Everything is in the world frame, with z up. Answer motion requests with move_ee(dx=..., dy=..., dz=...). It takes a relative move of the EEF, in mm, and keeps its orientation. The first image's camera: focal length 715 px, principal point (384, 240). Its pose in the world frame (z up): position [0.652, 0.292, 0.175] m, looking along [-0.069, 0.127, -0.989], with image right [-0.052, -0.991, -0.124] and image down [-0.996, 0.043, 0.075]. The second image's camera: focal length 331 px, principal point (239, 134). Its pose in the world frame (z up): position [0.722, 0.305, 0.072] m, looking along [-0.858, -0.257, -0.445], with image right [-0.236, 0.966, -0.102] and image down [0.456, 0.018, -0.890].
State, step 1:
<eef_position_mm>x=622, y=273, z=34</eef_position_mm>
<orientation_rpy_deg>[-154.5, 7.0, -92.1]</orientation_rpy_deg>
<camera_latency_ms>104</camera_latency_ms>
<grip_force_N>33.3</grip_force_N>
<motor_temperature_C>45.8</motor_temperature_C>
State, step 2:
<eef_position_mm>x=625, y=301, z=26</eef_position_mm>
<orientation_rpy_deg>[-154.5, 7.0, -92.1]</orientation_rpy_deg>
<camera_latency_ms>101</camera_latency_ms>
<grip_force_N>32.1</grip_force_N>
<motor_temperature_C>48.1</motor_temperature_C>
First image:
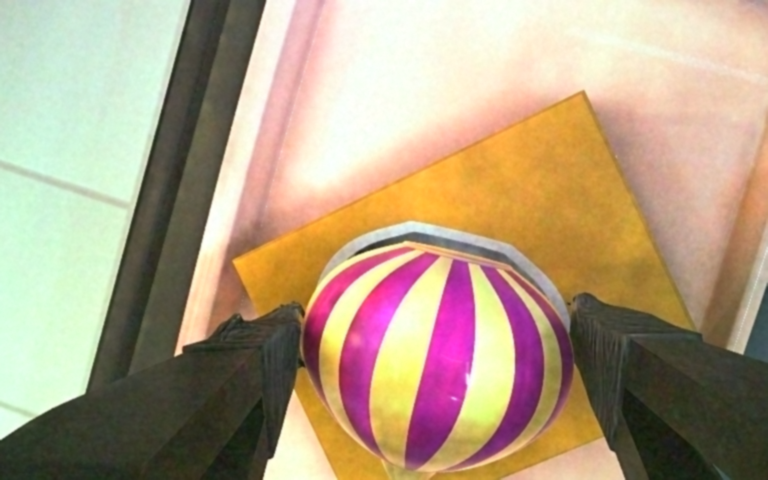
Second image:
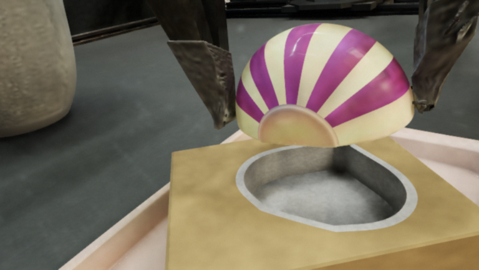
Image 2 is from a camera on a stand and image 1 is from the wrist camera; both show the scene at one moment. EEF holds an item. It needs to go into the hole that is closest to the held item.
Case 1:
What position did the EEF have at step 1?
x=622, y=273, z=34
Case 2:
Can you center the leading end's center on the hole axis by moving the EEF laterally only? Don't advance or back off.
move_ee(dx=0, dy=0, dz=0)
